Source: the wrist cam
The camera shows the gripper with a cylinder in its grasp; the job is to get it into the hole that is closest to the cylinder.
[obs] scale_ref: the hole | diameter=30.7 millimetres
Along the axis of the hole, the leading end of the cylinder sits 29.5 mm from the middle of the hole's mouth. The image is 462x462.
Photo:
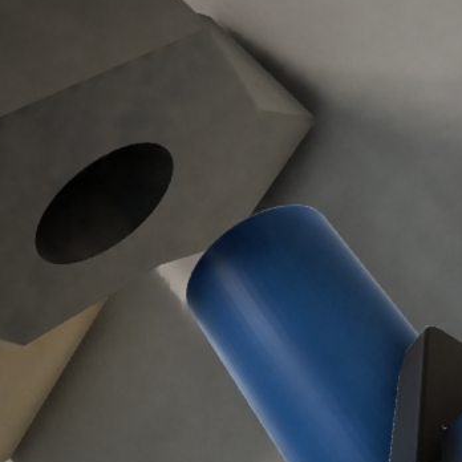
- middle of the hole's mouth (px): [107, 205]
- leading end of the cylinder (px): [256, 262]
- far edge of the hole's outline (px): [134, 230]
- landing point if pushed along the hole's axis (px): [154, 153]
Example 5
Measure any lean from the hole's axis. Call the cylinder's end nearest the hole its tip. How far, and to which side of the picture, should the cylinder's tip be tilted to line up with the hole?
7° to the left
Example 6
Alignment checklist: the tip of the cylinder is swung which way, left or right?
right
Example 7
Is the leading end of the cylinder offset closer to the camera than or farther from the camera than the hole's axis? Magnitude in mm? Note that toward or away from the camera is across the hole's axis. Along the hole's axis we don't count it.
3.2 mm closer
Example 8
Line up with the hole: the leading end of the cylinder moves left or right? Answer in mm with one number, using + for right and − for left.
-12.9
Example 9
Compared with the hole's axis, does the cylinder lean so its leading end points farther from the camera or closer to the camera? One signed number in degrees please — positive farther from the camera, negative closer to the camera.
12
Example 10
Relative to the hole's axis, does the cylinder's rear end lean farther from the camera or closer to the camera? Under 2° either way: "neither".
closer
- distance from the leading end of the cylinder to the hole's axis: 13.3 mm
